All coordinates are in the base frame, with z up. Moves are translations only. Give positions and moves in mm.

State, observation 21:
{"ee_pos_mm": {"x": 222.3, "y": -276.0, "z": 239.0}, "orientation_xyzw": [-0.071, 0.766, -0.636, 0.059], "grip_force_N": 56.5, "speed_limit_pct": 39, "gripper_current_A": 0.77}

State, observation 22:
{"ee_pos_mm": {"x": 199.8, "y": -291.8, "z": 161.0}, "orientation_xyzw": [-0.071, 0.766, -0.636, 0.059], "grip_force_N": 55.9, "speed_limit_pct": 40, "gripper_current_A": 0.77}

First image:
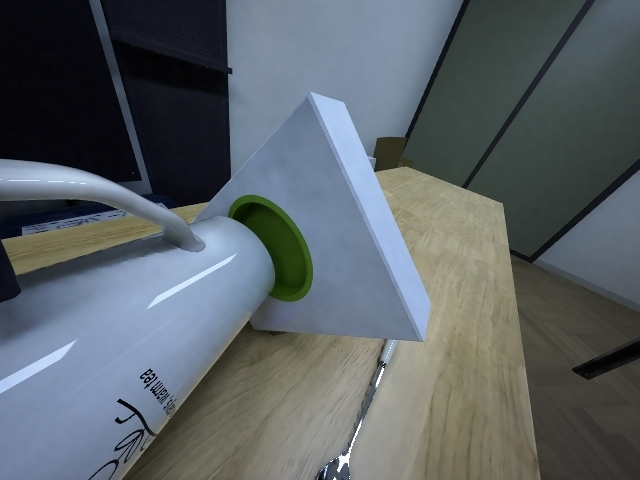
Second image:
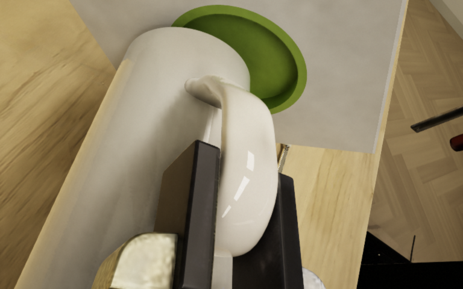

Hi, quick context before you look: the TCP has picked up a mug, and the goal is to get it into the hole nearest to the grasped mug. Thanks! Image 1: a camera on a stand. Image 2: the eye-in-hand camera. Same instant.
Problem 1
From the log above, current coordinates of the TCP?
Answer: {"x": 199.8, "y": -291.8, "z": 161.0}
